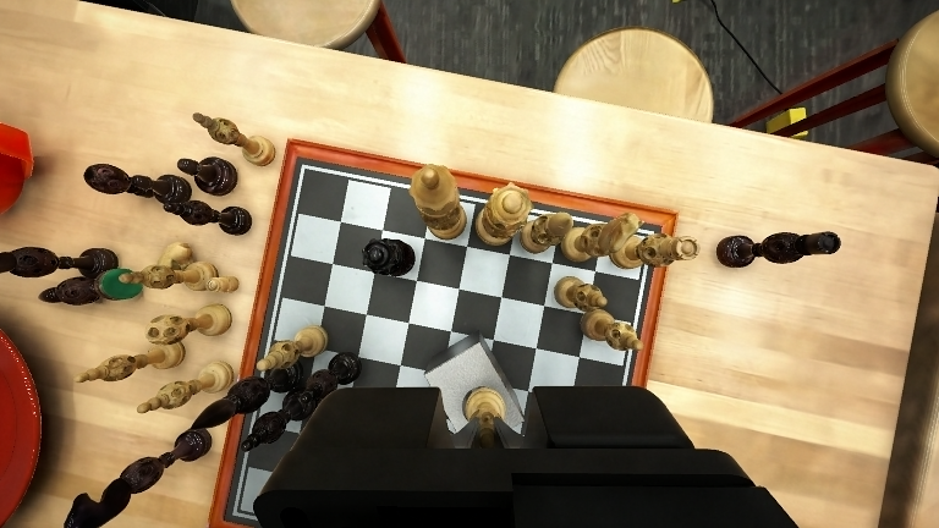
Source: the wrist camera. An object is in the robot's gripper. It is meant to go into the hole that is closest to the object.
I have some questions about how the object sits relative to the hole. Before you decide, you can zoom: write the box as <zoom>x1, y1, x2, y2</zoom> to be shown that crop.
<zoom>420, 338, 610, 528</zoom>
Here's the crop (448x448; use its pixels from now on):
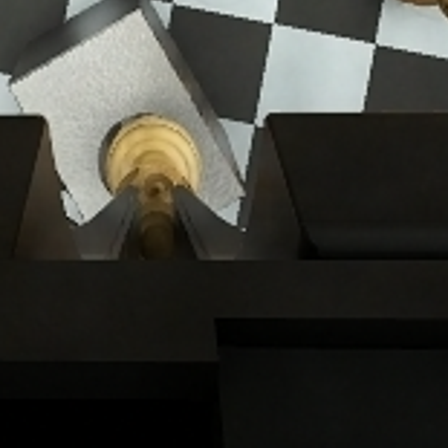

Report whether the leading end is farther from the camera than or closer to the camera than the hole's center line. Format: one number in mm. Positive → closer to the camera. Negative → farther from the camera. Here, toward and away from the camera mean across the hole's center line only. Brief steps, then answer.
Leading end at [153, 167], hole at [144, 162]
Gap along the axis ≈ 11.9 mm
Pushed straight in, it lands at [151, 148]
Its miss has a component of 12.8 px closer to the camera
Scale that way ≈ 3.18 px/mm
Offset = 12.8 / 3.18 = 4.0 mm
=> +4.0

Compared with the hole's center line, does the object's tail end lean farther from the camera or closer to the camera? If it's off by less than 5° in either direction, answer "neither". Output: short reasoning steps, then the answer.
If it were straight, the object would be seen about 26° from end-on
It's seen about 13° from end-on
Its tail end leans 26 - 13 = 13° closer to the camera, so its leading end points farther from the camera
=> Closer

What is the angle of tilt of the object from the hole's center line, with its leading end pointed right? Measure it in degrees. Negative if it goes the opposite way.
+1

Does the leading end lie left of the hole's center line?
No

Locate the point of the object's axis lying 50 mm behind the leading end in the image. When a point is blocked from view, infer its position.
[155, 220]

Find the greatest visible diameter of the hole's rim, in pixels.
98 px

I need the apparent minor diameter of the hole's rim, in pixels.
94 px

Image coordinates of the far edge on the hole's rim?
[148, 211]

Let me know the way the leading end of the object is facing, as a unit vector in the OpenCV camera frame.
[0.04, 0.25, 0.97]

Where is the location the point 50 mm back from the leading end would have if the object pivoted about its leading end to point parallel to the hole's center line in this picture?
[161, 275]
